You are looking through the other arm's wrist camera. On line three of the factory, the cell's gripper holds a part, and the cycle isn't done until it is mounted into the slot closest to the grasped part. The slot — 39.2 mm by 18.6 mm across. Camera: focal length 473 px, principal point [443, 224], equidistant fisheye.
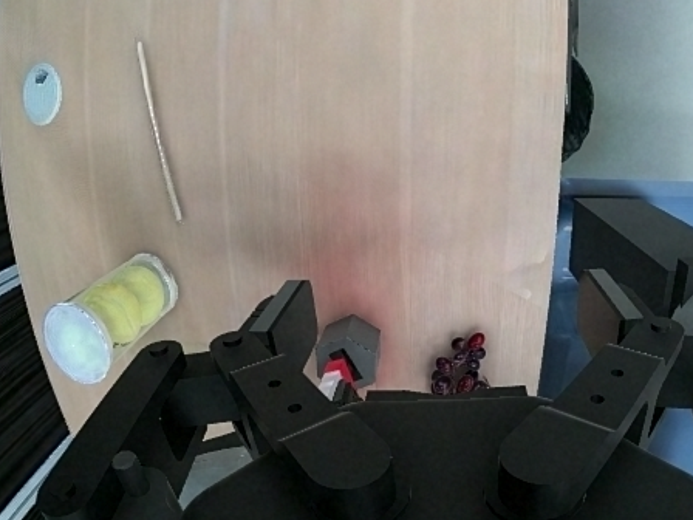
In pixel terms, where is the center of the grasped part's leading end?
[343, 377]
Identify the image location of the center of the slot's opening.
[345, 366]
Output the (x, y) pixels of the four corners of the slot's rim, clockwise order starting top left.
[327, 354], [343, 347], [363, 378], [347, 384]
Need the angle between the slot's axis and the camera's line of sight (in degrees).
34
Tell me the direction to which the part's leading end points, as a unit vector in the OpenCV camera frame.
[0.00, -0.20, 0.98]
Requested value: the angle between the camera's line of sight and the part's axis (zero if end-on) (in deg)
32
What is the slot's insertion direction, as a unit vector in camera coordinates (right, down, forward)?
[-0.02, -0.26, 0.96]
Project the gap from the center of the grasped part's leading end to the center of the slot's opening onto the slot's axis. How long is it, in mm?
Can't tell exactly at this size: about 0 to 30 mm. A closer look would help.
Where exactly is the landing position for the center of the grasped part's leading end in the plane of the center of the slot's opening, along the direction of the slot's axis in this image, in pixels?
[345, 368]
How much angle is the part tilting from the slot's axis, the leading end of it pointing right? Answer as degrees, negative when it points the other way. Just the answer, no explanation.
3
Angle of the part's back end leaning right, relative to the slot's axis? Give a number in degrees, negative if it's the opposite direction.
-3
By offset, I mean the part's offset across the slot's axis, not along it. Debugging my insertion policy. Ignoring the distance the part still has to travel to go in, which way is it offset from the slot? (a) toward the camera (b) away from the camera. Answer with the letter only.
b
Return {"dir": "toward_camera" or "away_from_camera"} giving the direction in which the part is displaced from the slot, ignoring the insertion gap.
{"dir": "away_from_camera"}
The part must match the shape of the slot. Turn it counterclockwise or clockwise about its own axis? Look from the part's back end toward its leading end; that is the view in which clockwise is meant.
Counterclockwise
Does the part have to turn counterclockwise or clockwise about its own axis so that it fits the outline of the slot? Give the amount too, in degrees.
8° counterclockwise
